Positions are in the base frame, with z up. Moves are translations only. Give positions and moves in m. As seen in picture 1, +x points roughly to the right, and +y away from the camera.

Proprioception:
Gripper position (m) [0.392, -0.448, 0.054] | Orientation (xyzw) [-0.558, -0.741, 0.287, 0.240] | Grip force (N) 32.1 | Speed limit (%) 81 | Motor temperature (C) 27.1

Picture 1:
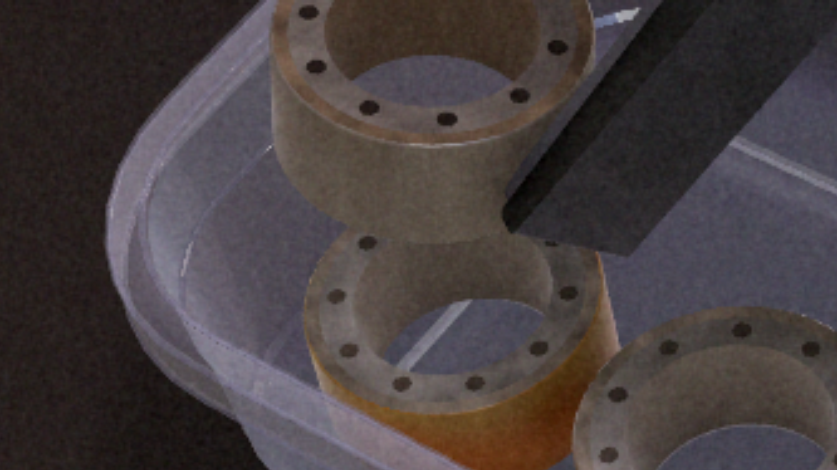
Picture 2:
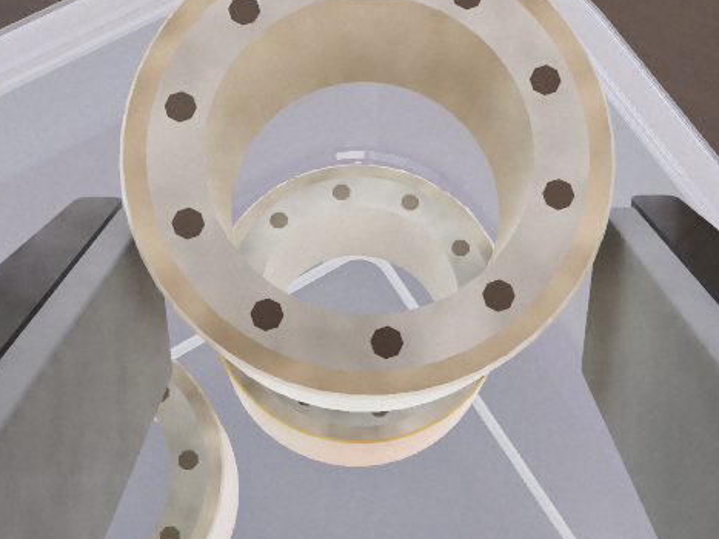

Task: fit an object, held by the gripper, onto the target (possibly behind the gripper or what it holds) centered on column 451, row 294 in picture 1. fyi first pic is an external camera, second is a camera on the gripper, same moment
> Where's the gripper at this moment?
[0.392, -0.448, 0.054]
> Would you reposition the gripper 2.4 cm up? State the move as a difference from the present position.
[0.000, 0.000, 0.024]
